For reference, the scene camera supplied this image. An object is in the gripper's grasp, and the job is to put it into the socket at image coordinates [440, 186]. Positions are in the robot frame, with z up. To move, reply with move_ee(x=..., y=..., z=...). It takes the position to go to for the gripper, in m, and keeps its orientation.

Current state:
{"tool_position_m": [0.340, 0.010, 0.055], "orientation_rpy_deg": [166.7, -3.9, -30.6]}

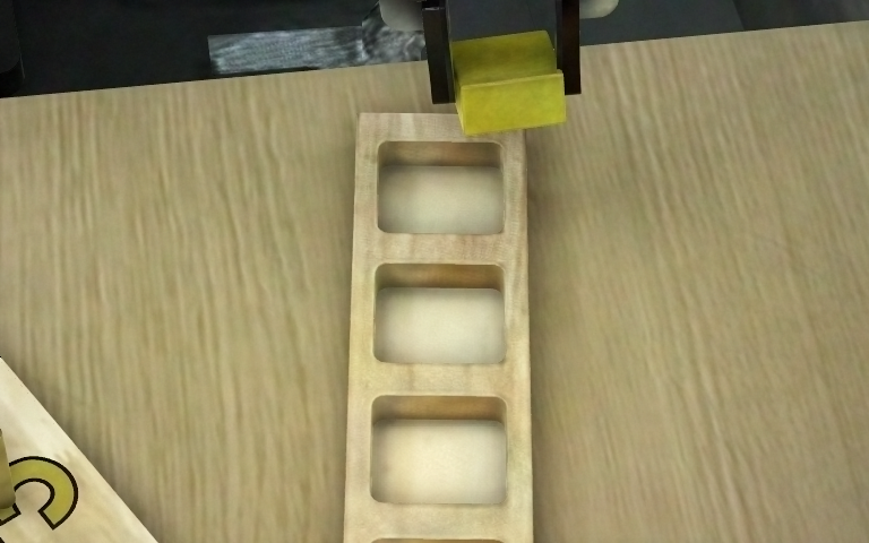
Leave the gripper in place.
move_ee(x=0.340, y=0.010, z=0.055)
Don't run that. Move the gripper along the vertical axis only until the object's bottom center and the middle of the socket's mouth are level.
move_ee(x=0.340, y=0.010, z=0.027)
